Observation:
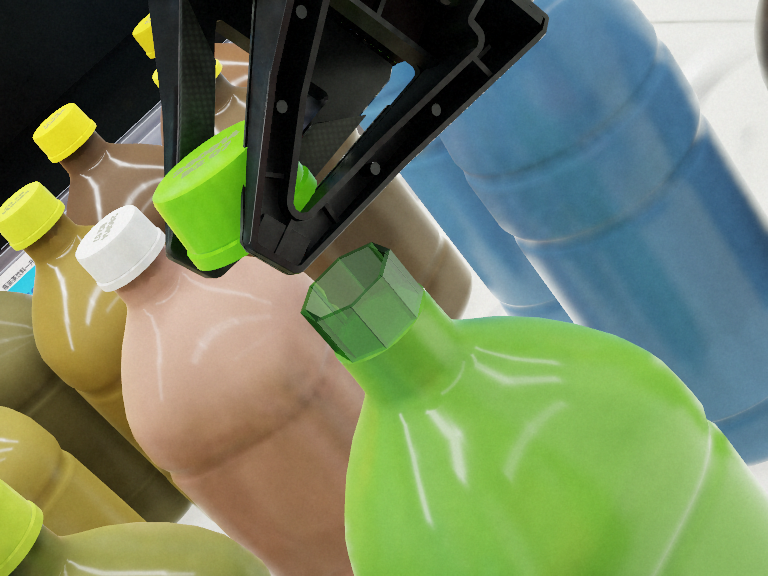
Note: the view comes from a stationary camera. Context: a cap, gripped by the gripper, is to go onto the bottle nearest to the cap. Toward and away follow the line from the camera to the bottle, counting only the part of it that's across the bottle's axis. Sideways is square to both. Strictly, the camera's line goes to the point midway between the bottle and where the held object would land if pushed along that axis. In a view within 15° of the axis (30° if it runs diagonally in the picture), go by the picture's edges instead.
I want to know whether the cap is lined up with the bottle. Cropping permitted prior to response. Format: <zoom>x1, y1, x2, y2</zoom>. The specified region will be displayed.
<zoom>90, 0, 430, 340</zoom>
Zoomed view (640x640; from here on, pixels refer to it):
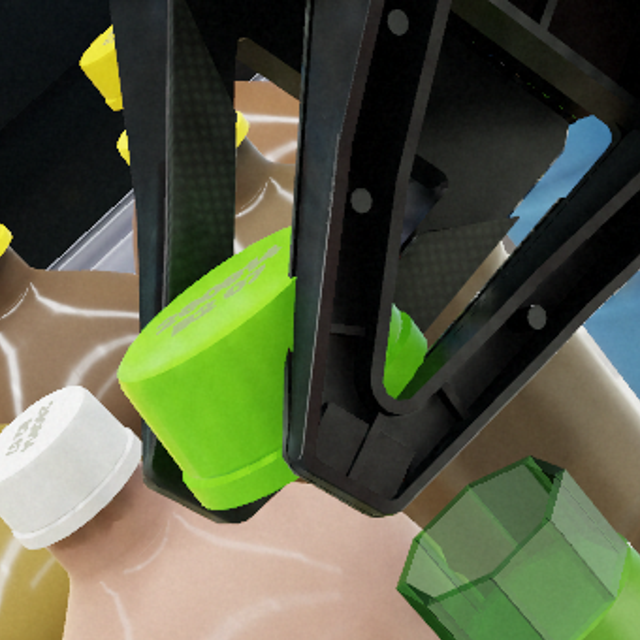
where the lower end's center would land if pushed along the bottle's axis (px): (446, 574)
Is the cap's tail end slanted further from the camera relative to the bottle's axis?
yes
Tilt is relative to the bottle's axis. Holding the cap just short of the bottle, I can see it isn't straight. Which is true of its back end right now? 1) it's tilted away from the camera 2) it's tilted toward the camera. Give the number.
1
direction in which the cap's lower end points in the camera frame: [0.54, 0.75, 0.38]
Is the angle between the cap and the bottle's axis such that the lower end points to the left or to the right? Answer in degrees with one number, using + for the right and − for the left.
-4
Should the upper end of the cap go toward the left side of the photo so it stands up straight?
Yes
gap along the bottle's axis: 26.6 mm
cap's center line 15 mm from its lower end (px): (236, 317)
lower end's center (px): (312, 419)
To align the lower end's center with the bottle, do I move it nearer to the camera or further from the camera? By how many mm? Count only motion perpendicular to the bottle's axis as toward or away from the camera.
further, 3.6 mm
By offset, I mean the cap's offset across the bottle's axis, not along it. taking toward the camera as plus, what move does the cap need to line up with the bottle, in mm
-3.6 mm
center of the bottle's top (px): (479, 529)
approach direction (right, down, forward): [0.57, 0.69, 0.45]
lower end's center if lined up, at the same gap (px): (348, 374)
